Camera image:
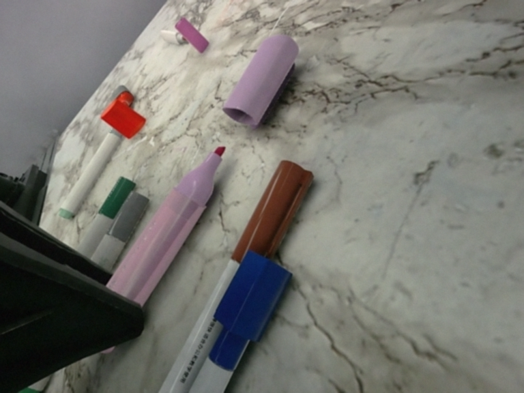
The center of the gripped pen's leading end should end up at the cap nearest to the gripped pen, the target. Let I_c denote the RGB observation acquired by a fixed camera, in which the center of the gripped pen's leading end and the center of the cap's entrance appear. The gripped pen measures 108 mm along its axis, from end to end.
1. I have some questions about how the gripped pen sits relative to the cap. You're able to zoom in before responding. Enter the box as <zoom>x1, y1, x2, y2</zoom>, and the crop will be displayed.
<zoom>180, 100, 290, 210</zoom>
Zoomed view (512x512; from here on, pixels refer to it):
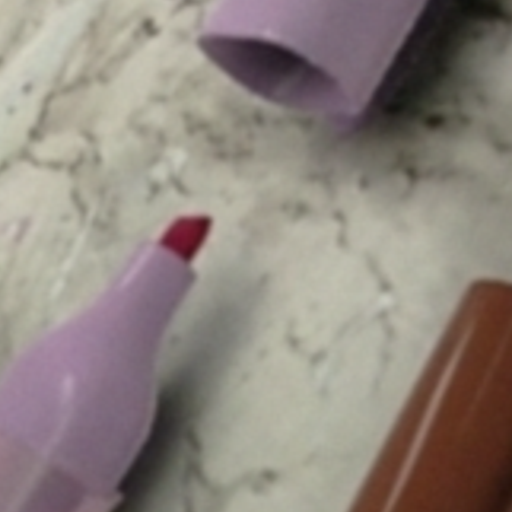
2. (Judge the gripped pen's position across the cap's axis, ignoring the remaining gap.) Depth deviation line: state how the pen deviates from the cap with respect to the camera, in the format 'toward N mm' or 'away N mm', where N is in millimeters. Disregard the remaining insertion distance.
away 5 mm
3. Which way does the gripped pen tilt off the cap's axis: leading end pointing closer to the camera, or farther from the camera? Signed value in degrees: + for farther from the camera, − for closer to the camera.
1
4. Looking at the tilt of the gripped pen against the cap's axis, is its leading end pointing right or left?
right
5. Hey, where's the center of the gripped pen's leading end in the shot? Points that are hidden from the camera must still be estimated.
(201, 213)
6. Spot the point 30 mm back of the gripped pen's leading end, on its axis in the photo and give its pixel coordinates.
(47, 446)
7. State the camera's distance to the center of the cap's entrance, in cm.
17.6 cm
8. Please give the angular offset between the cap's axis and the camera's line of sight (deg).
74°
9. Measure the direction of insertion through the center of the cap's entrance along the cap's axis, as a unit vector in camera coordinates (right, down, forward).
[0.49, -0.87, 0.11]
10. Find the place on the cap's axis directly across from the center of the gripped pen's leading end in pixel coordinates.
(200, 204)
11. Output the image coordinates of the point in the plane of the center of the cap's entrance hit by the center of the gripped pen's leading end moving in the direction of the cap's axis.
(275, 88)
